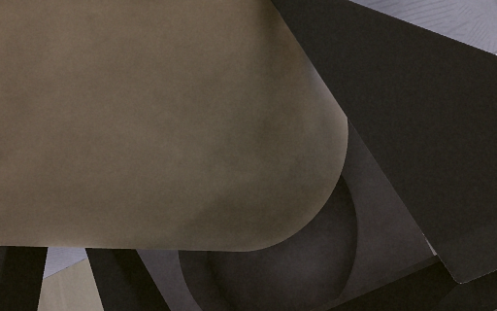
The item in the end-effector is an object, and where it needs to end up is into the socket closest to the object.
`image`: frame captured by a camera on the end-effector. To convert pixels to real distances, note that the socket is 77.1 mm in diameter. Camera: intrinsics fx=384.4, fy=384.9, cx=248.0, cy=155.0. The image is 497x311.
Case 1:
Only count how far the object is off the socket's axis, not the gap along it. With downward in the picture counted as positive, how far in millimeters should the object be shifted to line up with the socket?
+28 mm

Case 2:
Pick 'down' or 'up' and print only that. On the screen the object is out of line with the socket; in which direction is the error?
up
